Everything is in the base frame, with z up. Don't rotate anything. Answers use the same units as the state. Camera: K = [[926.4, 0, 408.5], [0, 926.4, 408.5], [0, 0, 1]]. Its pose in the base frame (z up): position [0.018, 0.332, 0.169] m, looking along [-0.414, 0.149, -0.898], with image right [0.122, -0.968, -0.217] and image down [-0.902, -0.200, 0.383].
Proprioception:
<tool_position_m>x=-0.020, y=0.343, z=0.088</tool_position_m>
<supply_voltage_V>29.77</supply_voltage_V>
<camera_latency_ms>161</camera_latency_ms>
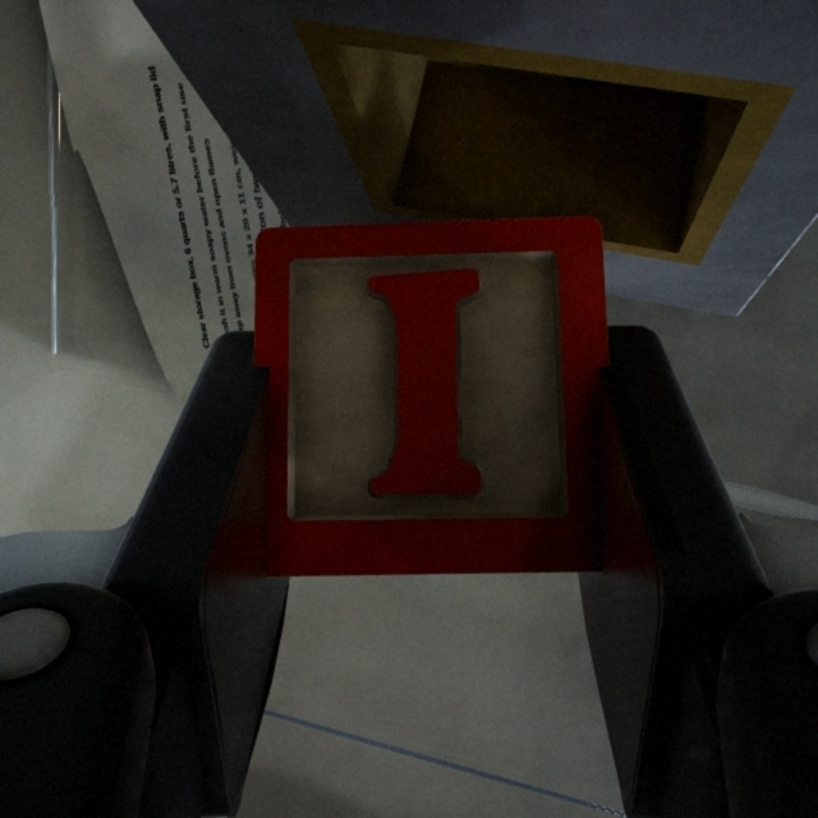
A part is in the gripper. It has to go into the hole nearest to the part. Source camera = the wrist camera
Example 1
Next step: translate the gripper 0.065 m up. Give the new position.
x=-0.020, y=0.343, z=0.153
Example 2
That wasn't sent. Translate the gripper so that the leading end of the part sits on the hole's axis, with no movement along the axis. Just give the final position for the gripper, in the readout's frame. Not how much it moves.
x=-0.015, y=0.335, z=0.096
